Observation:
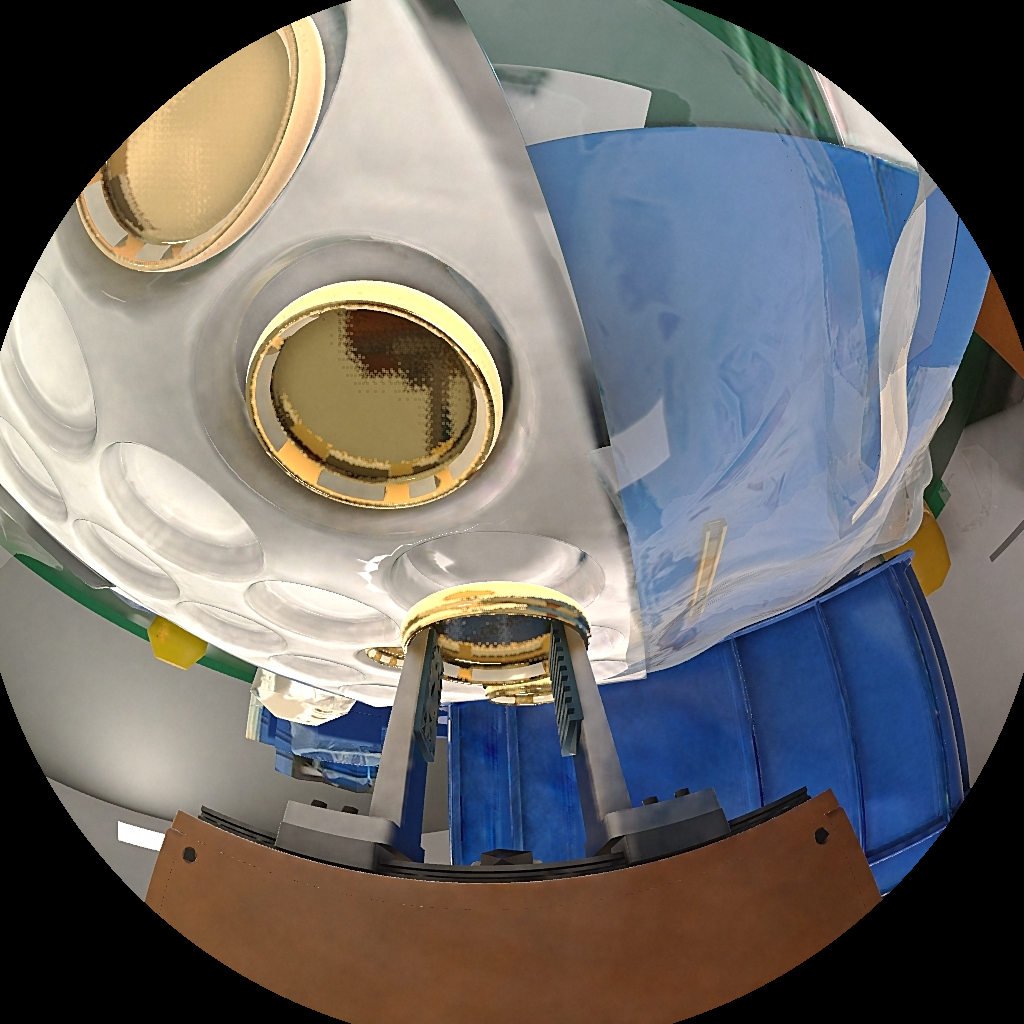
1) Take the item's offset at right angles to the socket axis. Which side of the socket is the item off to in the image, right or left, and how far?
Left, 0.6 mm
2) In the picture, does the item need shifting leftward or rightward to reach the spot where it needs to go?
It needs shifting rightward.
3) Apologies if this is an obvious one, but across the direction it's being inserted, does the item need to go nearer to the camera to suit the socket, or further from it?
further
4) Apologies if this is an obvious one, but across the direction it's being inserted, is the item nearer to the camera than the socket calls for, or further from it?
nearer
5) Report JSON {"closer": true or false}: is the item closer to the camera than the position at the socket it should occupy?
{"closer": true}
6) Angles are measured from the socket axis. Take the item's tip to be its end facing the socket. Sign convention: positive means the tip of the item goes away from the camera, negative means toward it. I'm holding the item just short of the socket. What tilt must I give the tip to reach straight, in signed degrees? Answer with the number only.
-8
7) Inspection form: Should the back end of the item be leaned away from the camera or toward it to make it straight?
The back end should be leaned 8° away from the camera.
